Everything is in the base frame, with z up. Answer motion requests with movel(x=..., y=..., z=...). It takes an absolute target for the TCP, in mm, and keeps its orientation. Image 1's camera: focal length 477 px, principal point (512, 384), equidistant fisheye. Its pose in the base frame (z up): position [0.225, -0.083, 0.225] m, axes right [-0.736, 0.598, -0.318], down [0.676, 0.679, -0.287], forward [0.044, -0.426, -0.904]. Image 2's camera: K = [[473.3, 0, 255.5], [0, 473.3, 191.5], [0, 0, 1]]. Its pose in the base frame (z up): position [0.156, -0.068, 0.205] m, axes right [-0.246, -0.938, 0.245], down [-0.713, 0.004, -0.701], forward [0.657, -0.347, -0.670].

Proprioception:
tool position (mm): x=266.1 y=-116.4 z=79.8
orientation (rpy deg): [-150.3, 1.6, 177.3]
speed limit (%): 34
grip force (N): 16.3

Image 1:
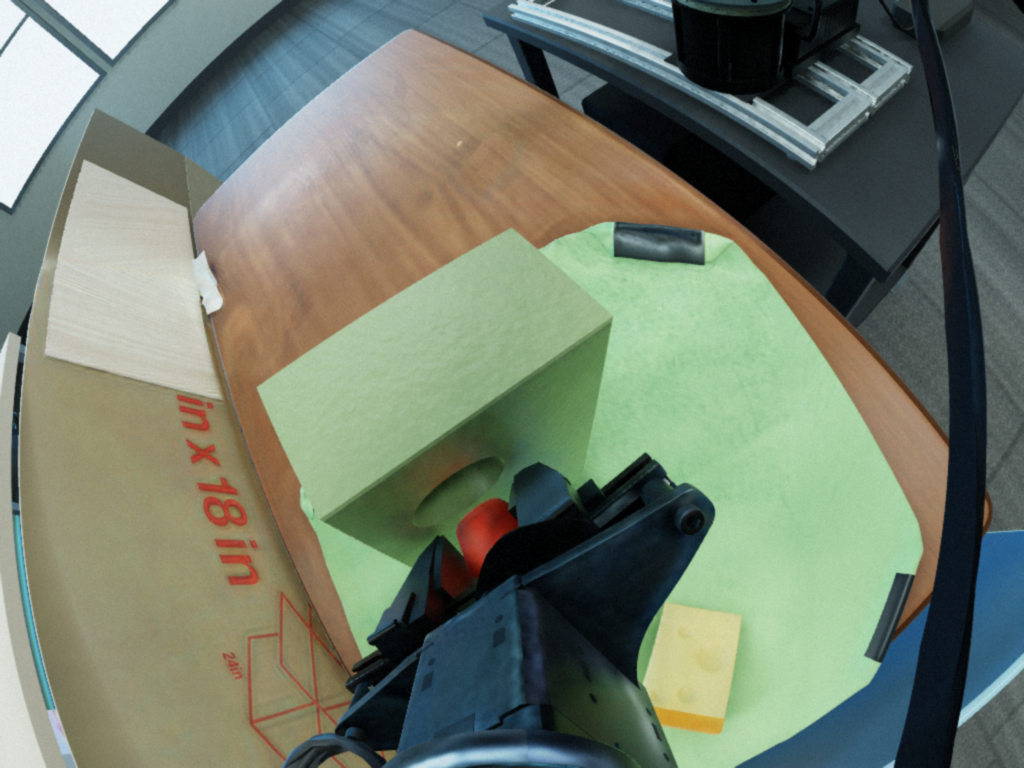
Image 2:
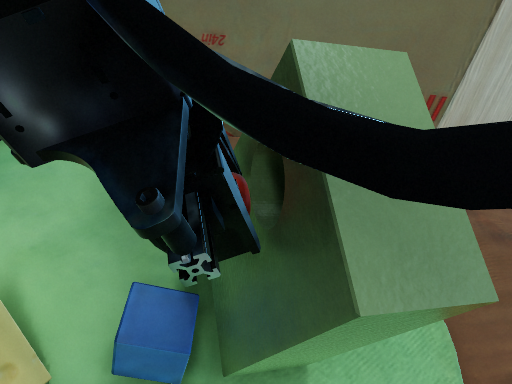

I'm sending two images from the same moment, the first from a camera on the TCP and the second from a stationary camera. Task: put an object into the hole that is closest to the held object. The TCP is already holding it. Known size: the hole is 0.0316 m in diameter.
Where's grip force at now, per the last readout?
16.3 N
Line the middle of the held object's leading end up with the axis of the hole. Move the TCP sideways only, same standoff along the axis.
movel(x=263.7, y=-116.4, z=89.1)
